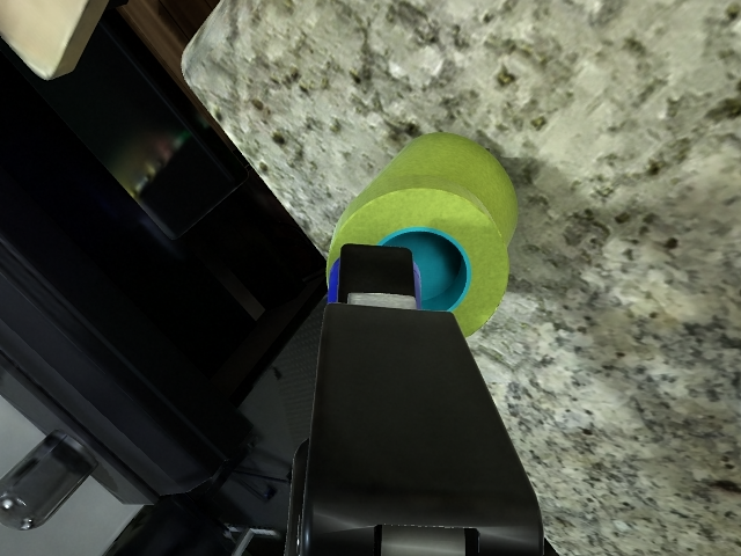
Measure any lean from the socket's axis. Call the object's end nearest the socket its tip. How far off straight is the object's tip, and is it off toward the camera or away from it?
20°, toward the camera
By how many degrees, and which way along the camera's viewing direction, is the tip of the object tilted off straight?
20° toward the camera
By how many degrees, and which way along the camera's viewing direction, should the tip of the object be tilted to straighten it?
20° away from the camera
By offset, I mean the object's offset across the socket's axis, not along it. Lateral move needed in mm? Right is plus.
14.7 mm
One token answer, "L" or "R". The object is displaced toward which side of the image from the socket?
L
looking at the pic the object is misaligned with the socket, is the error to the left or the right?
to the left
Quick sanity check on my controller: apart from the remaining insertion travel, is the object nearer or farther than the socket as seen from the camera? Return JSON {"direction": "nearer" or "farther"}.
{"direction": "nearer"}
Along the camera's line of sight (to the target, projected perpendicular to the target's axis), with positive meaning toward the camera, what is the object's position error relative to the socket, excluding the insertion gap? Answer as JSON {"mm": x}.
{"mm": 4.7}
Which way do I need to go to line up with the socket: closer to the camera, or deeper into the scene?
Deeper into the scene.
